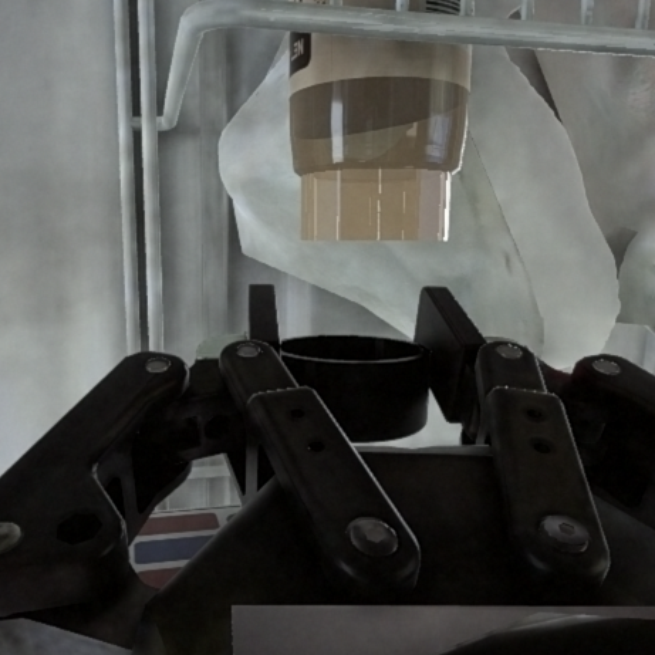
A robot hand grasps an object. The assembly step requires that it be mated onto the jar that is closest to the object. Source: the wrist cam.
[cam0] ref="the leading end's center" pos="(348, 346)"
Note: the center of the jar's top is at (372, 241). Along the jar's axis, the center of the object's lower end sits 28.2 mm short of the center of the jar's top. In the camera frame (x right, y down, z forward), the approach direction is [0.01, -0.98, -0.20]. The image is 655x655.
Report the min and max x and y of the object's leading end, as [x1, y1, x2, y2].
[267, 334, 431, 362]

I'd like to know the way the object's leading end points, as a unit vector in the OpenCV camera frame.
[0.01, -0.98, -0.19]

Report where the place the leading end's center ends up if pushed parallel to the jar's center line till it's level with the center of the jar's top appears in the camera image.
(352, 241)

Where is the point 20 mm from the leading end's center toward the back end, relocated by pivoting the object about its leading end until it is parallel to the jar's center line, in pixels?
(346, 417)
